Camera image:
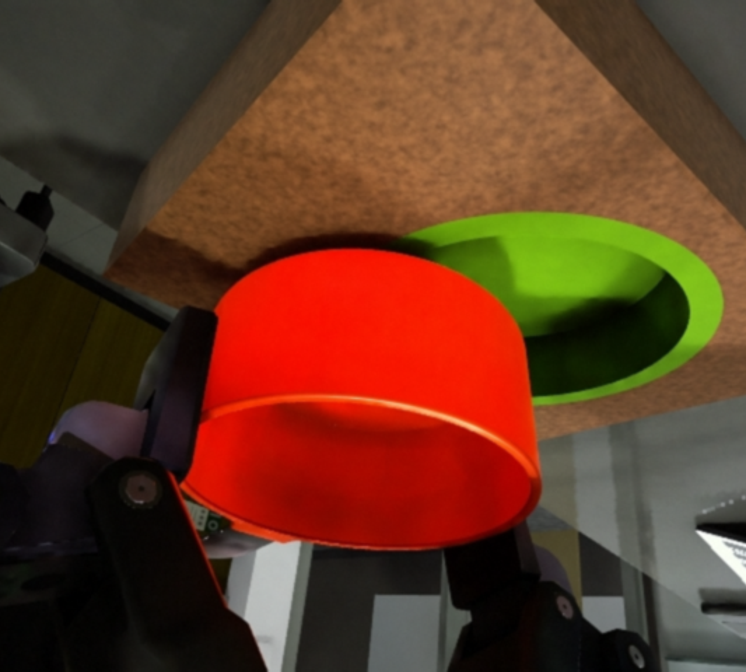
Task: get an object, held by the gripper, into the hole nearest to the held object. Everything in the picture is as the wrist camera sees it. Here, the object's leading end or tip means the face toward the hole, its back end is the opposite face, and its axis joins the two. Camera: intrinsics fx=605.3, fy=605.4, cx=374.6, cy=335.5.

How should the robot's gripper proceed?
Tilt the object's back end 8° farther from the camera, pivoting on its leading end. Shift the object 33 mm right and 6 mm farther from the camera. Then push it straight in.
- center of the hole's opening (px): (512, 333)
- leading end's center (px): (368, 352)
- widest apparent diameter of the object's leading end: 306 px
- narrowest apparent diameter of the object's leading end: 178 px
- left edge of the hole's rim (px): (354, 325)
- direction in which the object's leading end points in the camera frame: [0.09, -0.80, 0.59]
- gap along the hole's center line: 10 mm
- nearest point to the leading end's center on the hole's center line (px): (512, 371)
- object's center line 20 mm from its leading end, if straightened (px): (358, 434)
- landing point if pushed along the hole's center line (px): (372, 314)
